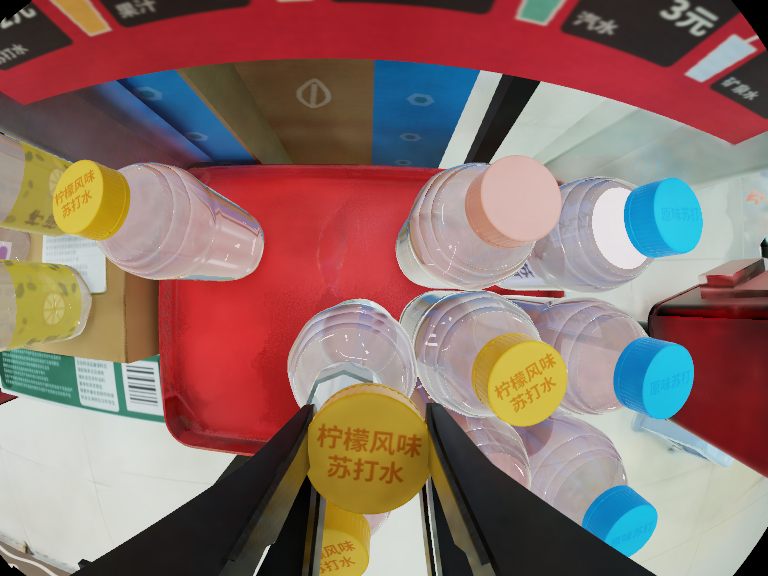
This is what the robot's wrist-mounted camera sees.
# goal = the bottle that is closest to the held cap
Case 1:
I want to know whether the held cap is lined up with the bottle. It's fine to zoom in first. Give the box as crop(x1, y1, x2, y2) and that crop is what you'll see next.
crop(290, 320, 490, 520)
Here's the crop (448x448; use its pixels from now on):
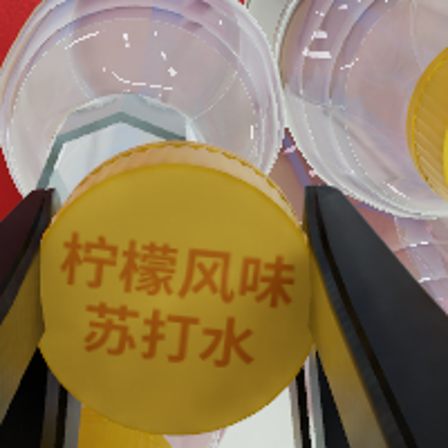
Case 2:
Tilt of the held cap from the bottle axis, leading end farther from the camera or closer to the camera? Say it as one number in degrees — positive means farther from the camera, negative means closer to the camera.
9
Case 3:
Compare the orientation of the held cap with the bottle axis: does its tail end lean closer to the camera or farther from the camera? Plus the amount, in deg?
Closer, 9 deg
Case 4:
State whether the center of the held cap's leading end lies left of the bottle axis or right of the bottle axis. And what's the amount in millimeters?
Right, 8.0 mm
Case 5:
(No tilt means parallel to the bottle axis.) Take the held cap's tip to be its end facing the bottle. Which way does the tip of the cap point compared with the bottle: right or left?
Right
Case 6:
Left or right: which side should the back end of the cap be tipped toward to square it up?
Right
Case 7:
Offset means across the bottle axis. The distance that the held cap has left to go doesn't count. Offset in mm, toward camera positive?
-1.4 mm
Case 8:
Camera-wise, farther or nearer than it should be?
Farther
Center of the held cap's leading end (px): (177, 266)
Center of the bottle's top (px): (122, 199)
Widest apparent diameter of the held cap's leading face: 257 px
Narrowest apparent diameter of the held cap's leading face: 243 px
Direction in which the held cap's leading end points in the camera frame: [-0.02, 0.16, 0.99]
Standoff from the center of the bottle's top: 19.9 mm
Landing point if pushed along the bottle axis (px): (177, 213)
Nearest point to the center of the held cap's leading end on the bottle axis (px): (112, 249)
